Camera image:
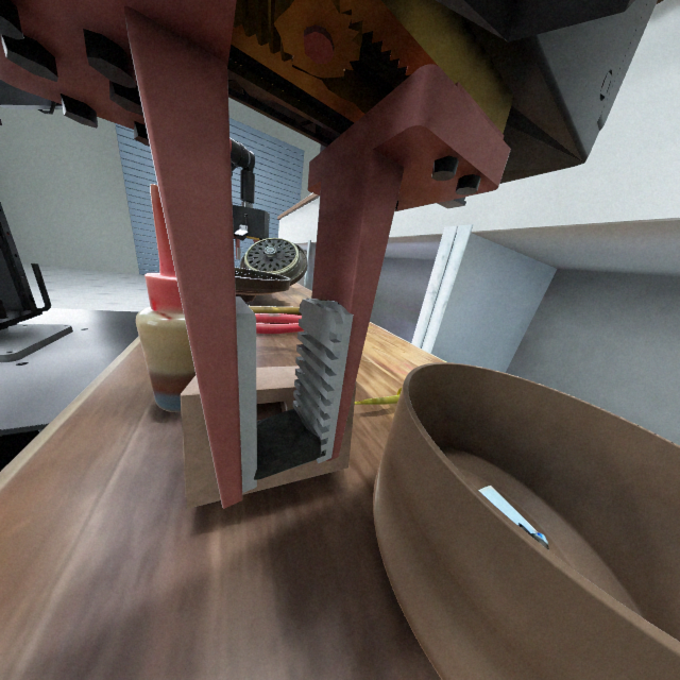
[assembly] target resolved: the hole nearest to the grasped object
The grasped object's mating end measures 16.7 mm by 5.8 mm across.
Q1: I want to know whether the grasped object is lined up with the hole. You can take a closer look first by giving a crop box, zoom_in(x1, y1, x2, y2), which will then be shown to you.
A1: zoom_in(210, 350, 350, 490)
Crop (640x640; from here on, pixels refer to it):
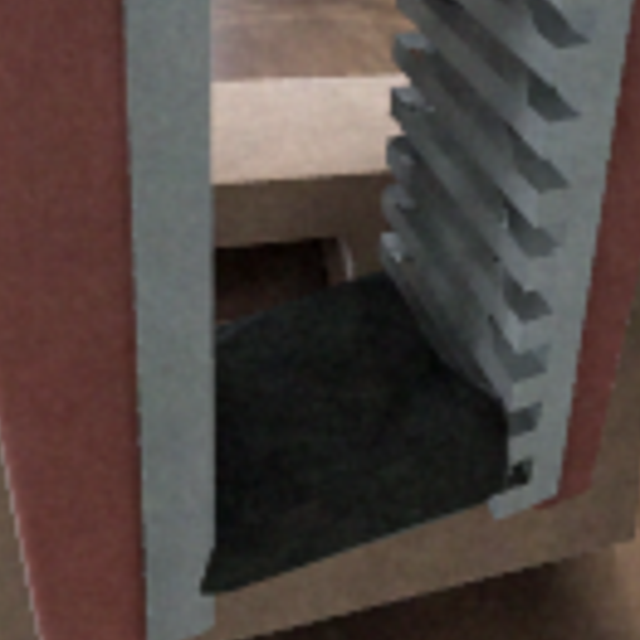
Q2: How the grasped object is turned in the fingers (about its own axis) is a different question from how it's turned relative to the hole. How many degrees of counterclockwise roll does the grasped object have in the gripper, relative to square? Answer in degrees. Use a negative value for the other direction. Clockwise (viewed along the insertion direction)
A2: 0.8
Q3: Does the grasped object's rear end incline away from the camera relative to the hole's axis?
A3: No
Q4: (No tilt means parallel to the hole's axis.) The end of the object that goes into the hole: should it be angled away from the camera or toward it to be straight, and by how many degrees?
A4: Toward the camera, 2.1°
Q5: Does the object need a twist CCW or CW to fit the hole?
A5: It needs a 3.9° twist CW.
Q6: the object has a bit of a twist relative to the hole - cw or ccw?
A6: ccw
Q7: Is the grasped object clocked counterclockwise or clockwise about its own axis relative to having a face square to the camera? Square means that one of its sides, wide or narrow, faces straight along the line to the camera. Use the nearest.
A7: Clockwise
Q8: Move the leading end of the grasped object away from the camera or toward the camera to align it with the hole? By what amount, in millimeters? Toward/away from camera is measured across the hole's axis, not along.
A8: 2 mm away
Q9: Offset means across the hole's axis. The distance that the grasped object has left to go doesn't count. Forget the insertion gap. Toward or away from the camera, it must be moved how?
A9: Away from the camera
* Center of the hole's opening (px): [242, 282]
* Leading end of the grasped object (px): [285, 321]
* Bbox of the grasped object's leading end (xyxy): [162, 262, 394, 379]
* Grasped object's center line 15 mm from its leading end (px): [334, 446]
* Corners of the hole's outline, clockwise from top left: [121, 257], [354, 233], [351, 304], [122, 334]
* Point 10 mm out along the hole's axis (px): [246, 352]
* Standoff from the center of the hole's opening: 11 mm
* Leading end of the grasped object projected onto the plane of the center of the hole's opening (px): [275, 250]
